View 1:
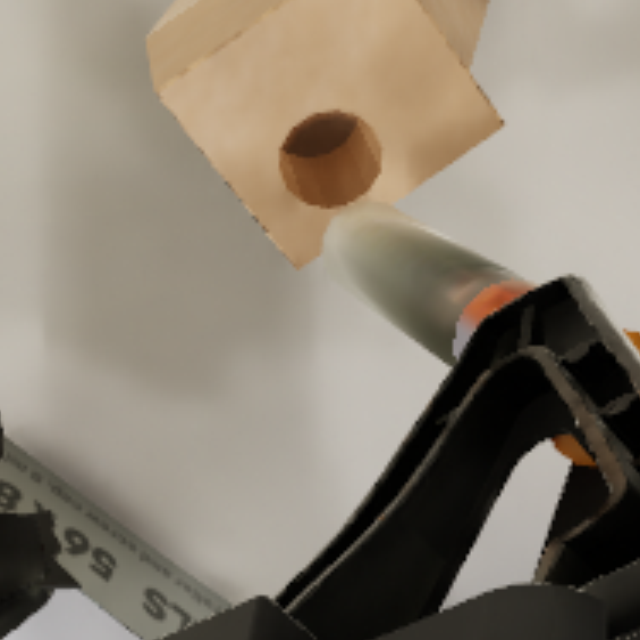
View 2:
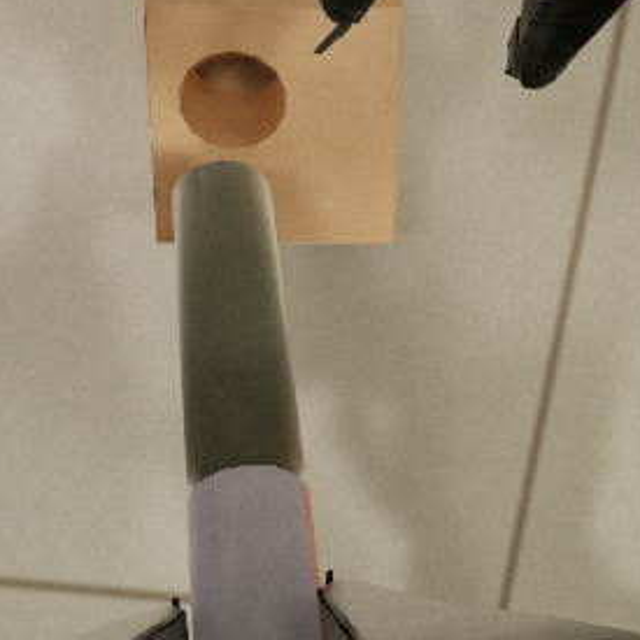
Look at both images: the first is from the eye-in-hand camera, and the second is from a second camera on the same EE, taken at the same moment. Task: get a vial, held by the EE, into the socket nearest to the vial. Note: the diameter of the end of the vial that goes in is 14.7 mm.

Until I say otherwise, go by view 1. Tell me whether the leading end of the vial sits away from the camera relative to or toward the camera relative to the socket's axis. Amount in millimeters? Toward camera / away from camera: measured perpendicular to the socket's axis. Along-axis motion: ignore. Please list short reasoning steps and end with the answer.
View 1: leading end at (364, 245), socket at (330, 160)
View 2: leading end at (221, 192), socket at (232, 101)
Let g be the gap along the axis, d the offset away from view 1's camera, and s the offset to the right in view 1
s ≈ -0.4 mm
In view 1 it looks 14.0 mm out along the axis: 0.42 g + 0.91 d = 14.0
In view 2 it looks 13.5 mm out along the axis: 0.43 g - 0.1 d + 0.9 s = 13.5
Solving: g = 32.3 mm, d = 0.5 mm
Answer: Away, 0.5 mm

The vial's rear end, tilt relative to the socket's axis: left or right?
Right

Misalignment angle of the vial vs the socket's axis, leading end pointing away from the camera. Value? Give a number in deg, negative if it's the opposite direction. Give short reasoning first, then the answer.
Leading end at (364, 245)
30 mm back along its center line: (437, 292)
If it were straight, that would be at (406, 342)
The difference has a component of 29.4 px toward the camera
At about 6.29 px/mm, that's 29.4 / 6.29 = 4.7 mm
Its rear end leans asin(4.7 / 30) = 9° that way, so its leading end points away from the camera
Answer: 9

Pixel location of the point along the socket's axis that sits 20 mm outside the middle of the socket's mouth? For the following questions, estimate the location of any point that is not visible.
(352, 209)

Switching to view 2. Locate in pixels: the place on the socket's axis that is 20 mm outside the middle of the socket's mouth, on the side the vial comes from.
(226, 156)

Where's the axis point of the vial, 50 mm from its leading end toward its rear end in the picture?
(245, 474)

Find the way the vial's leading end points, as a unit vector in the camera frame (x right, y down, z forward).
[-0.12, -0.67, 0.73]

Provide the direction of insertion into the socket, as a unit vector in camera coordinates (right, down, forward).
[-0.02, -0.47, 0.88]

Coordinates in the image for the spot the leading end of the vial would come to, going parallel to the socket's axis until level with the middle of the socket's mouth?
(231, 98)

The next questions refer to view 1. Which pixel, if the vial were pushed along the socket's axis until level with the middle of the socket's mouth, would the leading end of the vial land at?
(329, 162)
